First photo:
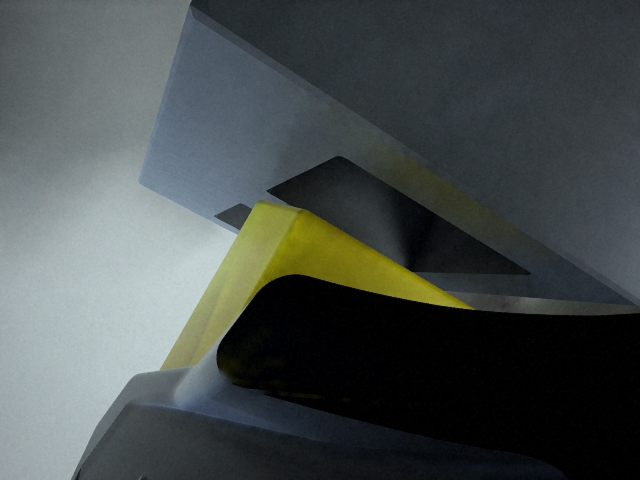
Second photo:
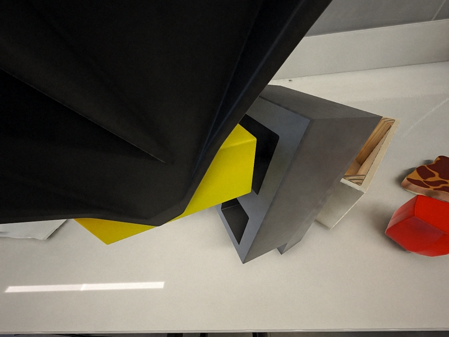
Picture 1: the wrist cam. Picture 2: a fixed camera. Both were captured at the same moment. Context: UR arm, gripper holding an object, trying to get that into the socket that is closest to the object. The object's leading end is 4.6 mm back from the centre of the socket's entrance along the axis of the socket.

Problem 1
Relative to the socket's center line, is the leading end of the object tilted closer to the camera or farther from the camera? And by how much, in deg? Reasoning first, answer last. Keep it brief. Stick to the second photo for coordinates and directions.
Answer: Leading end at (238, 151)
10 mm back along its center line: (218, 157)
If it were straight, that would be at (218, 154)
The difference has a component of 1.0 px farther from the camera
At about 0.83 px/mm, that's 1.0 / 0.83 = 1.2 mm
Its rear end leans asin(1.2 / 10) = 7° that way, so its leading end points closer to the camera
Final answer: closer, 7 degrees
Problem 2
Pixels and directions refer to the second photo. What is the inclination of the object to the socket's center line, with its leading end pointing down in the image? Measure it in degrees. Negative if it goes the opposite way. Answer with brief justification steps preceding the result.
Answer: Leading end at (238, 151)
10 mm back along its center line: (218, 157)
If it were straight, that would be at (218, 154)
The difference has a component of 3.0 px down in the image
At about 2.2 px/mm, that's 3.0 / 2.2 = 1.4 mm
Its rear end leans asin(1.4 / 10) = 8° that way, so its leading end points up in the image
Final answer: -8
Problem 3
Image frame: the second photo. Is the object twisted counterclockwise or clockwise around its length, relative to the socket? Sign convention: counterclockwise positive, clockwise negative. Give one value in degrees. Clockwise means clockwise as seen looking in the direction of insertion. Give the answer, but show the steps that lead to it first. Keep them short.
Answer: Across its leading end, its midline runs from (237, 174) to (238, 122)
Matched to the socket, that would run from (237, 173) to (238, 122)
So it's rolled about 0°
Final answer: 0
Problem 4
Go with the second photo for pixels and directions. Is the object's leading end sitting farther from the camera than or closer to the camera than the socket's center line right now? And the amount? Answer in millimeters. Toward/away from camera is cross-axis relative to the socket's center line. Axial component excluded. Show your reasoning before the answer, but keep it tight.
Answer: The second photo: leading end at (238, 151), socket at (247, 151)
The first photo: leading end at (361, 251), socket at (383, 227)
Let g be the gap along the axis, d the offset away from the second photo's camera, and s the offset downward in the second photo
s ≈ -0.5 mm
In the second photo it looks 4.6 mm out along the axis: 0.83 g + 0.55 d = 4.6
In the first photo it looks -1.6 mm across the axis (right is positive): -0.98 d + 0.17 s = -1.6
Solving: g = 4.5 mm, d = 1.5 mm
Final answer: farther, 1.5 mm
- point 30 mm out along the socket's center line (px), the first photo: (297, 424)
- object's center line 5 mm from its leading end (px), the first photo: (344, 281)
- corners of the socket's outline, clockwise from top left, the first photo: (265, 191), (339, 154), (534, 275), (409, 272)
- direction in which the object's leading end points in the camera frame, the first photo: [0.49, -0.87, 0.04]
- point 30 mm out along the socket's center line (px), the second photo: (185, 159)
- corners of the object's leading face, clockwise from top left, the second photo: (224, 111), (257, 138), (251, 192), (226, 159)
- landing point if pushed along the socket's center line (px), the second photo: (246, 150)
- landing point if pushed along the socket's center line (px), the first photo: (373, 223)
